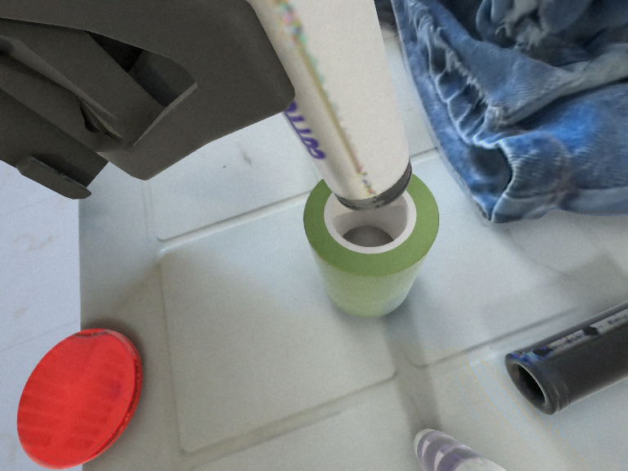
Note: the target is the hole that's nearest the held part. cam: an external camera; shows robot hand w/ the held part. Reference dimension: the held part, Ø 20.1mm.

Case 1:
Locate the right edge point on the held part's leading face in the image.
(412, 172)

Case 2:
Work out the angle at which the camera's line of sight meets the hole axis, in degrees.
32 degrees

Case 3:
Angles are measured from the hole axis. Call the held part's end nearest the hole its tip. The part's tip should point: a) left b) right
a

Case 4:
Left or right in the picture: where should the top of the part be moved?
Right

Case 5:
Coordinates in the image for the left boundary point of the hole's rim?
(330, 210)

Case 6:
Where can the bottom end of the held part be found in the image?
(371, 178)

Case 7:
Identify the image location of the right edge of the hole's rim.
(409, 214)

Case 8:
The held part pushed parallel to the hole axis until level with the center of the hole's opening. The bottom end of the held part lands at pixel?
(369, 211)

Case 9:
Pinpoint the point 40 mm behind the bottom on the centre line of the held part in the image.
(300, 12)

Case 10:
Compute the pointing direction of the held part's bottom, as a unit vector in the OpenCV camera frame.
[0.41, 0.45, 0.80]

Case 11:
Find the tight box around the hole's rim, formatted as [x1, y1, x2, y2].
[330, 181, 409, 247]

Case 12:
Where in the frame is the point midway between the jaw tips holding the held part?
(317, 4)
